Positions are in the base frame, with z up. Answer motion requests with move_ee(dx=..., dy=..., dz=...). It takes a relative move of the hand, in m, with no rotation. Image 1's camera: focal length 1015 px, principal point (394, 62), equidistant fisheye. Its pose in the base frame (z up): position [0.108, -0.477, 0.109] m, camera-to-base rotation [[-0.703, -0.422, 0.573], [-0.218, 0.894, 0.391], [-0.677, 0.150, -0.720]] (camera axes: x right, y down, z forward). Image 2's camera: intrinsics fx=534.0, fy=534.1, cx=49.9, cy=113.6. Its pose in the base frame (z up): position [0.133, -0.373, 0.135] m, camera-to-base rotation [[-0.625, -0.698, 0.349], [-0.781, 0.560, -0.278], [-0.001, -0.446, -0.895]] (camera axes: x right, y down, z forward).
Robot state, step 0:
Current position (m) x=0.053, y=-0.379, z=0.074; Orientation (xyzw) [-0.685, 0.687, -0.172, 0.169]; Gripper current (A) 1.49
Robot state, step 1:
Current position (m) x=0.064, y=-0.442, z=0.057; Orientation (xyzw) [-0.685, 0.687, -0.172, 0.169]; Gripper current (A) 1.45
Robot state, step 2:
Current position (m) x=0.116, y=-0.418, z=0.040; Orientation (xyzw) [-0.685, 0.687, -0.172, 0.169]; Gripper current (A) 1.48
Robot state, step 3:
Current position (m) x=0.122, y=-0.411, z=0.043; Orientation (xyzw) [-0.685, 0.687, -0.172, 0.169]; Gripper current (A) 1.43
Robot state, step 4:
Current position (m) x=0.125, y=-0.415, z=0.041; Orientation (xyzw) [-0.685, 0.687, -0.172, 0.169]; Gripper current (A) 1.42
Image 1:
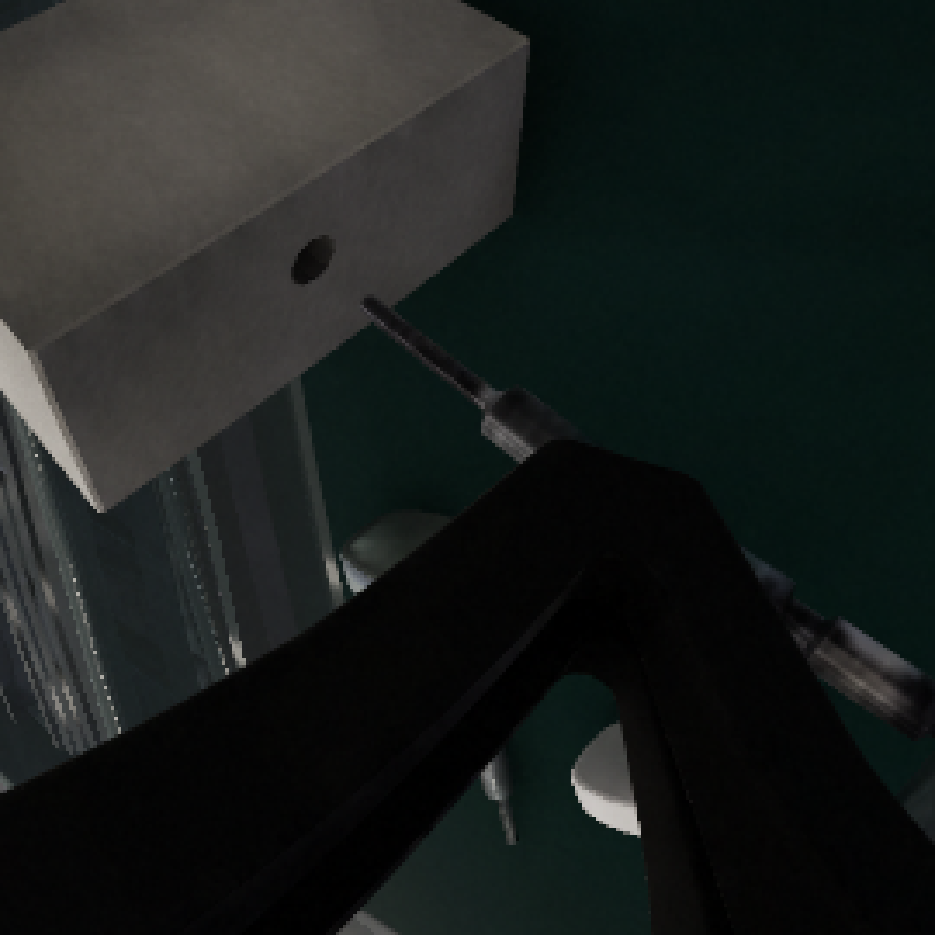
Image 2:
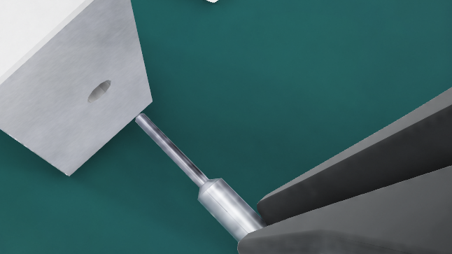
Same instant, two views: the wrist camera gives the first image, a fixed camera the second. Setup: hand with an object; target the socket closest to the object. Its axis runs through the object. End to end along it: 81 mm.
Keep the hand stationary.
move_ee(dx=0.000, dy=0.000, dz=0.000)

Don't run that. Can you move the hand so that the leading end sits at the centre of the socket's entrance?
move_ee(dx=0.009, dy=0.002, dz=-0.002)
